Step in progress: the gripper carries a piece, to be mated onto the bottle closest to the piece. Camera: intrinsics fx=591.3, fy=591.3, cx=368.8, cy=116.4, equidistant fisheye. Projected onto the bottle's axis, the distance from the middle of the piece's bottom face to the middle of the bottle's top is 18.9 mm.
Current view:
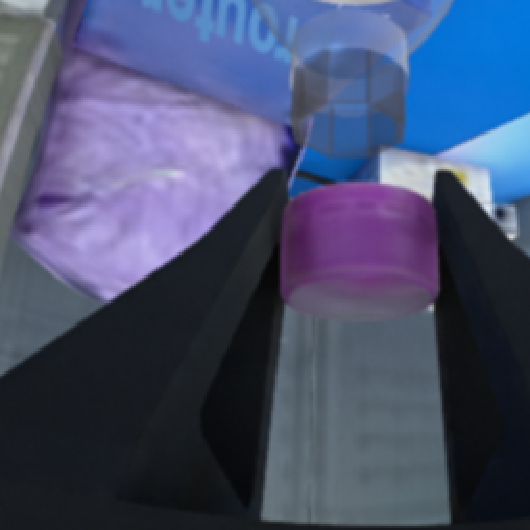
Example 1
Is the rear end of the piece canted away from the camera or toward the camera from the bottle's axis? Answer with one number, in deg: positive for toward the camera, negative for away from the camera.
4

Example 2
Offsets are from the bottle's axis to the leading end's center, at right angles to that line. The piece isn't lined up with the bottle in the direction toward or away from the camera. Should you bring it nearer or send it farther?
Nearer

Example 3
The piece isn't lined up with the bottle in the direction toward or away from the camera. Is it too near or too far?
Too far

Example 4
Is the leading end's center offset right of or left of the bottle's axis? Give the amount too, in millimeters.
Right, 2.4 mm

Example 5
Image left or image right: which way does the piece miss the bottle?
Image right
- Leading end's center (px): [359, 219]
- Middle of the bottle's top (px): [348, 131]
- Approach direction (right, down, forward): [0.00, -0.85, 0.53]
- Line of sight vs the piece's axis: 64°
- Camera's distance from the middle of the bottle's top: 12.3 cm
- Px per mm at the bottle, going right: 4.8
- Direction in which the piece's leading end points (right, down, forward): [-0.02, -0.81, 0.59]
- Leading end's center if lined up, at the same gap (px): [346, 215]
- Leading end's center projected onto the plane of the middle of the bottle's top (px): [359, 135]
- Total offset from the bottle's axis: 2.9 mm
